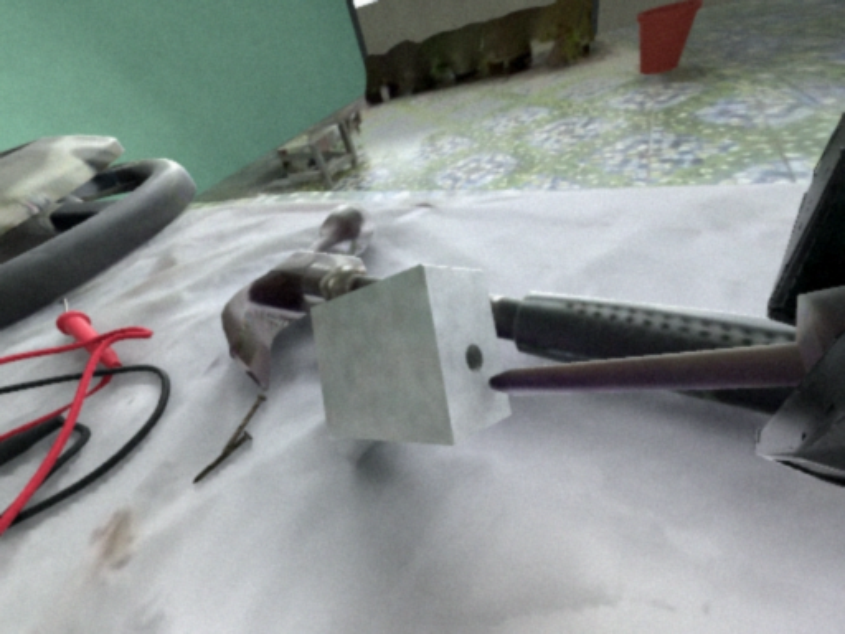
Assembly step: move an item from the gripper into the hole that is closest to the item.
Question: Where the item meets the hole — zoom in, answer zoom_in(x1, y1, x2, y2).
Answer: zoom_in(420, 320, 620, 520)
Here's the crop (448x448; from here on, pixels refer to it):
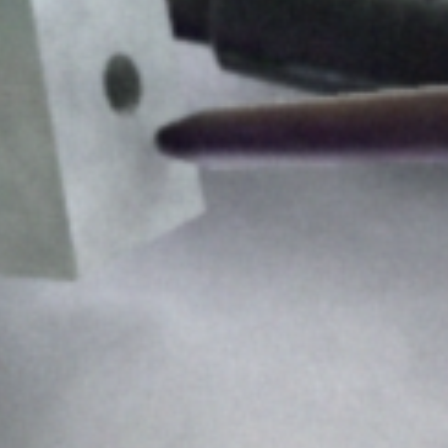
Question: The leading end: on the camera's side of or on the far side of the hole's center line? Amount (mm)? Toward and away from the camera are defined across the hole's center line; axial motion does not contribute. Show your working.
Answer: Leading end at (162, 141), hole at (123, 84)
Gap along the axis ≈ 1.3 mm
Pushed straight in, it lands at (152, 142)
Its miss has a component of 22.3 px away from the camera
Scale that way ≈ 5.38 px/mm
Offset = 22.3 / 5.38 = 4.1 mm
Answer: 4.1 mm to the far side
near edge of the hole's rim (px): (104, 85)
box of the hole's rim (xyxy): [103, 53, 141, 117]
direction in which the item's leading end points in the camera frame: [-0.72, 0.18, 0.67]
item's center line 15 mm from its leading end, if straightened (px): (301, 131)
